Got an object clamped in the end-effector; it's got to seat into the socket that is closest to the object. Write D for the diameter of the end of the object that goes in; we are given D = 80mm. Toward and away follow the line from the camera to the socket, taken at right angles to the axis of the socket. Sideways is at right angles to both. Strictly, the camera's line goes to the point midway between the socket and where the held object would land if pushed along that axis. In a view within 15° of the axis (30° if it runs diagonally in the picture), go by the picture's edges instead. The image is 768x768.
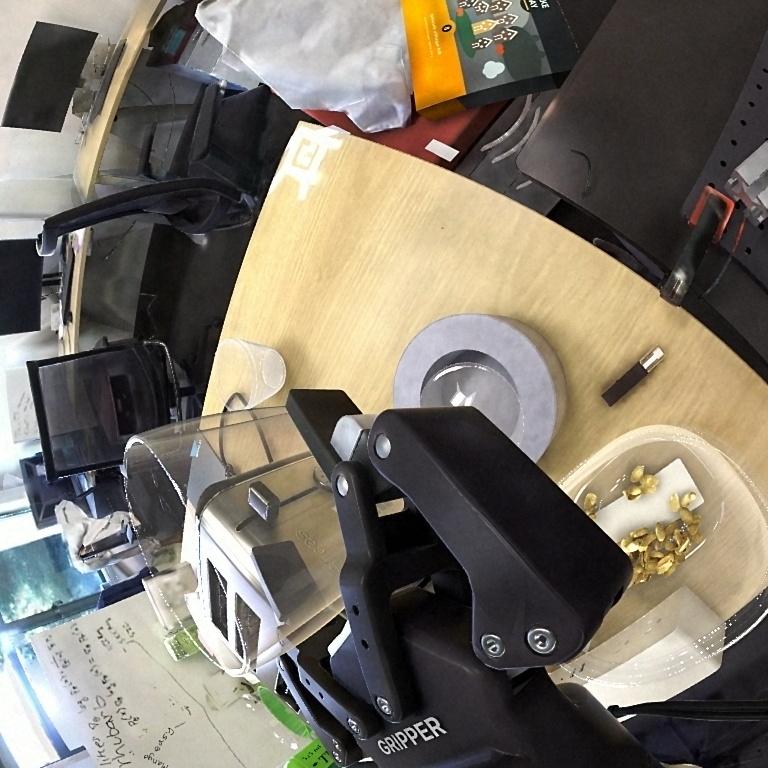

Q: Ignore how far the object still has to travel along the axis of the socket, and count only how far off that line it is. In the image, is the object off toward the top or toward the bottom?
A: Bottom
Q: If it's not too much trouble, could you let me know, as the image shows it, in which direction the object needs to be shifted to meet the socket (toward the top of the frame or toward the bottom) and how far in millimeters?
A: Toward the top of the frame, 11.0 mm
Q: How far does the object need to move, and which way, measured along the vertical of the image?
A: 11.0 mm toward the top
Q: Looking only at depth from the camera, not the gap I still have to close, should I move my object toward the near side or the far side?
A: Toward the far side.
